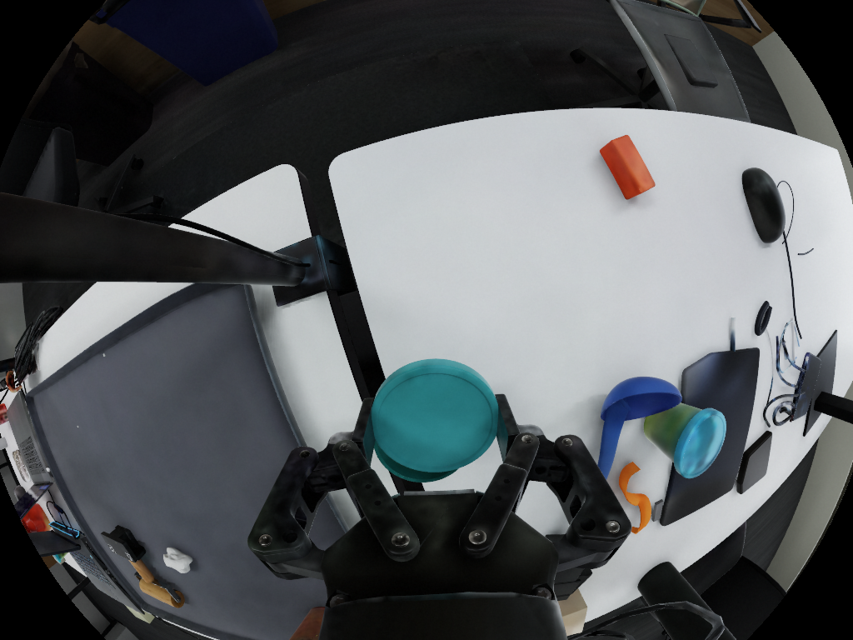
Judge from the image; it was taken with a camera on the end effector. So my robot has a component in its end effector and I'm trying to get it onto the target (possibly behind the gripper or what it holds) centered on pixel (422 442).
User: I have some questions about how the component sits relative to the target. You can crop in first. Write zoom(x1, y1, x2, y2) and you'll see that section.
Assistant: zoom(280, 280, 550, 550)
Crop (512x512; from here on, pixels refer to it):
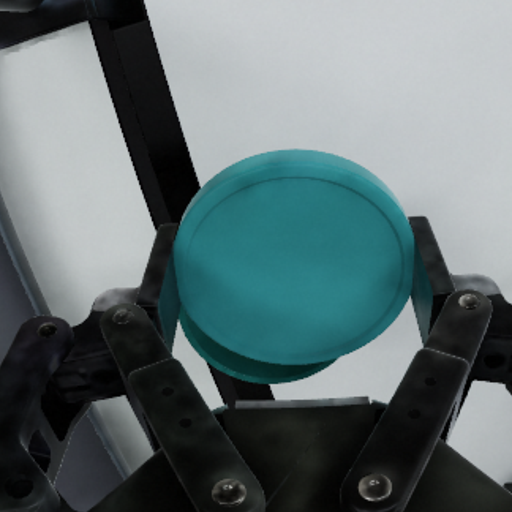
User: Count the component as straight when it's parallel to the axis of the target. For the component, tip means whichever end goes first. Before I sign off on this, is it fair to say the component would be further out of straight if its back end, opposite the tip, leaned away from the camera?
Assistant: Yes
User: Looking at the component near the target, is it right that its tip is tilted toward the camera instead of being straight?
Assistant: Yes
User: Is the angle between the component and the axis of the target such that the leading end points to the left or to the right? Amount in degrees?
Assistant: right, 1°
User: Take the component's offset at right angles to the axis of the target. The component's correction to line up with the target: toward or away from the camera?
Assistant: Away
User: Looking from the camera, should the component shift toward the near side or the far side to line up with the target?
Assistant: Far side
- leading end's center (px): (294, 258)
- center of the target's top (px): (269, 308)
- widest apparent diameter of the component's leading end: 235 px
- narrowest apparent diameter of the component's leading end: 197 px
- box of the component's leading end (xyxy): [176, 148, 411, 346]
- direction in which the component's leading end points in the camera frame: [0.01, -0.25, 0.97]
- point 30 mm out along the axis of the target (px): (268, 352)
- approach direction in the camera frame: [0.00, -0.08, 1.00]
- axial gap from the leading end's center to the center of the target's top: 20.5 mm
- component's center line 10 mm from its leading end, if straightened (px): (295, 271)
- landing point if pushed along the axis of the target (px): (292, 235)
